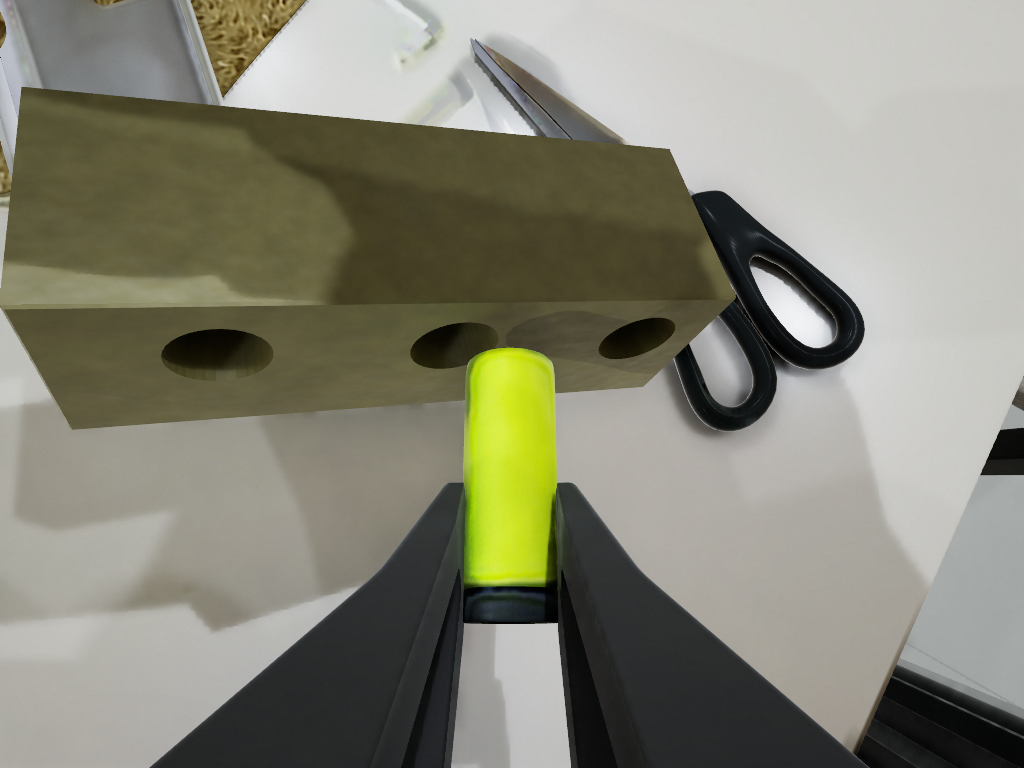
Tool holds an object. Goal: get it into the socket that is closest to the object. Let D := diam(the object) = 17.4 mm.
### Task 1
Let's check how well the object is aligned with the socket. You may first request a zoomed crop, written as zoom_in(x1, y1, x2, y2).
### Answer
zoom_in(270, 130, 810, 670)
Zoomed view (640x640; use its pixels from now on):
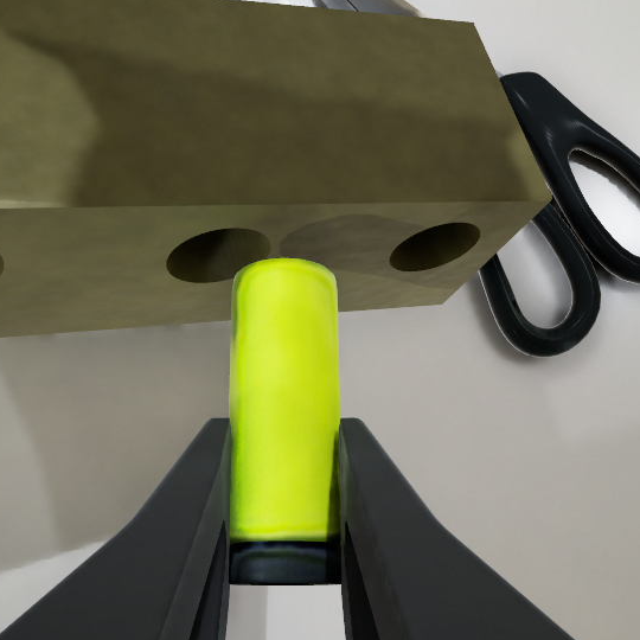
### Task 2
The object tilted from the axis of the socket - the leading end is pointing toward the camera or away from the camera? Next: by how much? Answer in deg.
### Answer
Toward, 3°
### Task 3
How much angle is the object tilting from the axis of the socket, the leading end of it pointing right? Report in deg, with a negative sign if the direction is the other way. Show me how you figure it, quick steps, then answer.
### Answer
Leading end at (284, 276)
30 mm back along its center line: (284, 457)
If it were straight, that would be at (330, 449)
The difference has a component of 46.8 px left
At about 6.59 px/mm, that's 46.8 / 6.59 = 7.1 mm
Its back end leans asin(7.1 / 30) = 14° that way, so its leading end points right
So: 14
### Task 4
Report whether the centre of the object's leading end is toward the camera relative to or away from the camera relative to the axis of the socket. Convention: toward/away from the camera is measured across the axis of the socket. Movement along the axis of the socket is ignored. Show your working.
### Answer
Leading end at (284, 276), socket at (219, 257)
Gap along the axis ≈ 8.6 mm
Pushed straight in, it lands at (272, 232)
Its miss has a component of 11.1 px toward the camera
Scale that way ≈ 2.8 px/mm
Offset = 11.1 / 2.8 = 4.0 mm
So: Toward
